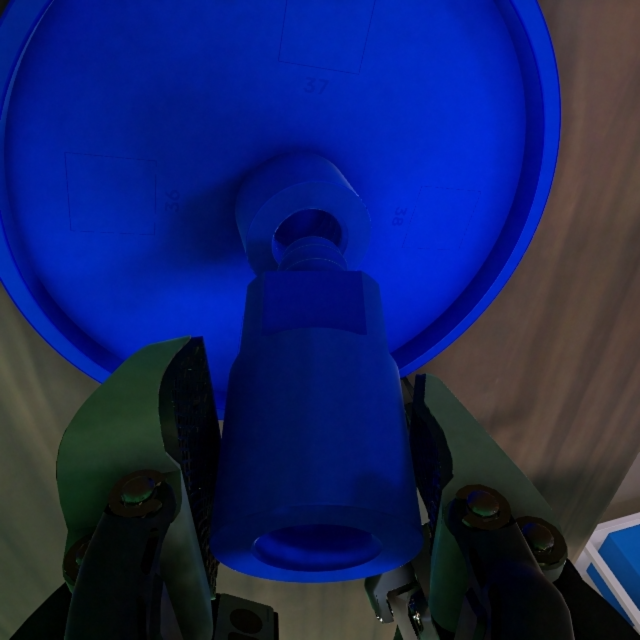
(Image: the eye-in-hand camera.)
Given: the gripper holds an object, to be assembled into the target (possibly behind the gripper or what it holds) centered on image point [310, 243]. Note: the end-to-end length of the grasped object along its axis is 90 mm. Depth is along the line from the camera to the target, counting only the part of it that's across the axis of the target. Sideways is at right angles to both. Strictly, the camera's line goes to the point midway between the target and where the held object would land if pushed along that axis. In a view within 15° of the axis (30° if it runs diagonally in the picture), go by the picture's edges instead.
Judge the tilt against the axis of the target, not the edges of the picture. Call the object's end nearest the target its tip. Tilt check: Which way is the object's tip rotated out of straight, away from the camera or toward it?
The tip is rotated 3° toward the camera.
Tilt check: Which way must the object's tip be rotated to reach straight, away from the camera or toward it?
The tip must be rotated 3° away from the camera.
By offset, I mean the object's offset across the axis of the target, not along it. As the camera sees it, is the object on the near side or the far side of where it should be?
the near side
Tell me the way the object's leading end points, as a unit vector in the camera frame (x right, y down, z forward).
[-0.02, -0.74, 0.68]
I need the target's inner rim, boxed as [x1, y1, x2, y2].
[272, 207, 347, 275]
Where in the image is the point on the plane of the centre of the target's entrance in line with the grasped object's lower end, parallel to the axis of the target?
(304, 238)
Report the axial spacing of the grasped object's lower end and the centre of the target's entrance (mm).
11.0
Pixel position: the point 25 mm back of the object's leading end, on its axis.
(313, 313)
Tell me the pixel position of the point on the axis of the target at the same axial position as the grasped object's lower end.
(318, 260)
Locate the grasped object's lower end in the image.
(312, 255)
